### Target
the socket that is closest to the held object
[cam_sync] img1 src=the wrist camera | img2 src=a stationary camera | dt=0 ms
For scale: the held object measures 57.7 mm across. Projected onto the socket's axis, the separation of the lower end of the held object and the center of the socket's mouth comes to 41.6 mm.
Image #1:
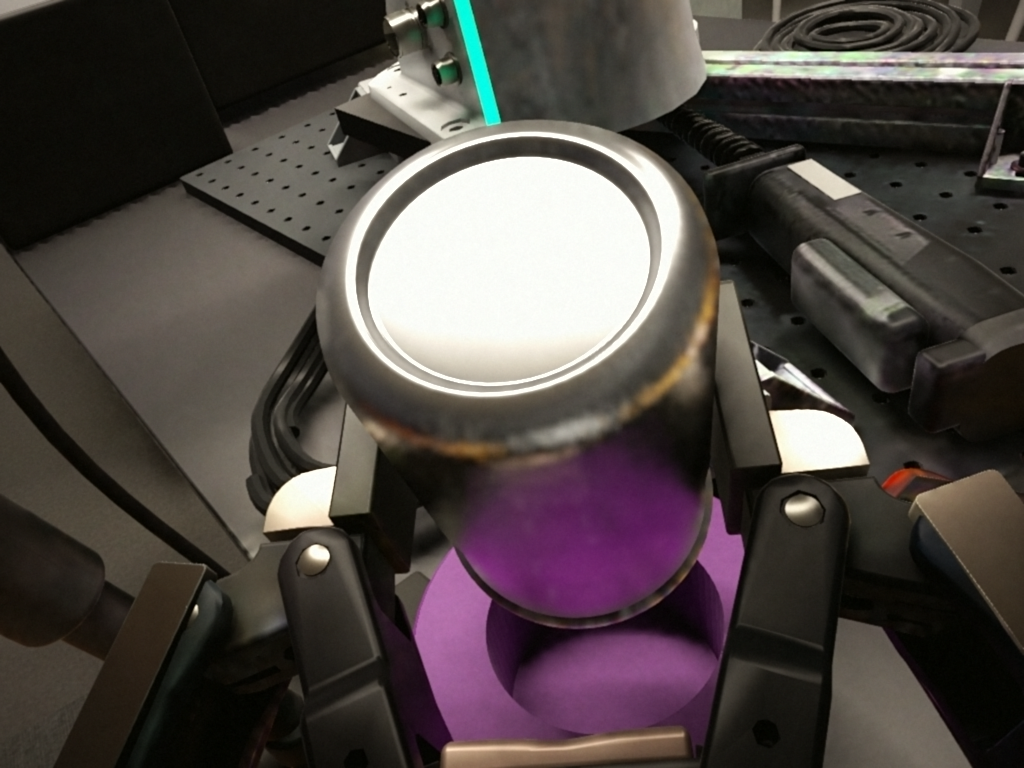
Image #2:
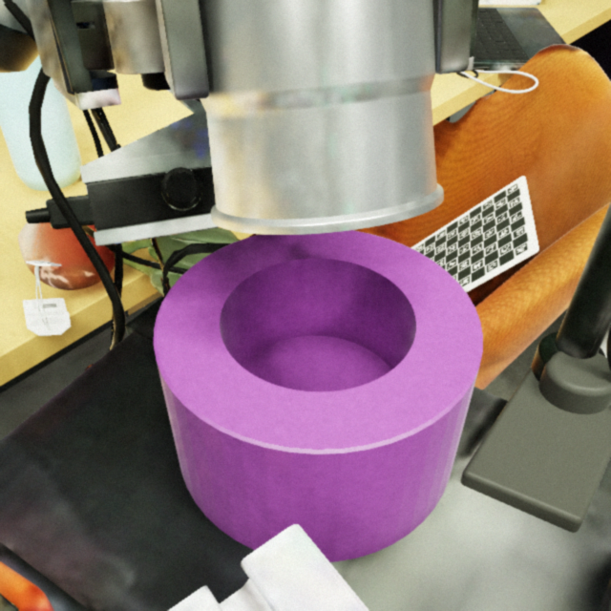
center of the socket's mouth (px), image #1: [601, 617]
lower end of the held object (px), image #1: [575, 492]
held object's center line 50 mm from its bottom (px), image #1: [542, 382]
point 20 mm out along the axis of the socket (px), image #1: [591, 567]
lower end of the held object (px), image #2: [326, 204]
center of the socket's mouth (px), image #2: [317, 317]
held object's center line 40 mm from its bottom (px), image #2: [311, 32]
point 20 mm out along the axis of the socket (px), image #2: [318, 264]
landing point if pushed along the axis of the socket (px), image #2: [323, 325]
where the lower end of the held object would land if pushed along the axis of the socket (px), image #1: [598, 603]
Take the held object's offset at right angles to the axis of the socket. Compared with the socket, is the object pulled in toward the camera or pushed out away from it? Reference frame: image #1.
Pushed out
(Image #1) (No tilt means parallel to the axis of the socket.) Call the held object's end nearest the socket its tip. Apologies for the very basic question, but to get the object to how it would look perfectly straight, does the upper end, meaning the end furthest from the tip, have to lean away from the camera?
Yes
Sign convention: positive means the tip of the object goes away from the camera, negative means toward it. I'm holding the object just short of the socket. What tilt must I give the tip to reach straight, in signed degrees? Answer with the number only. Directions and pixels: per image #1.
-21.2
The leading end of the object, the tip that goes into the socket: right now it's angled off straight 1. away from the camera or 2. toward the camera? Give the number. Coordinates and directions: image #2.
2
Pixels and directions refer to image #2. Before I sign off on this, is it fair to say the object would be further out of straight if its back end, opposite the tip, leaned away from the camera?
Yes
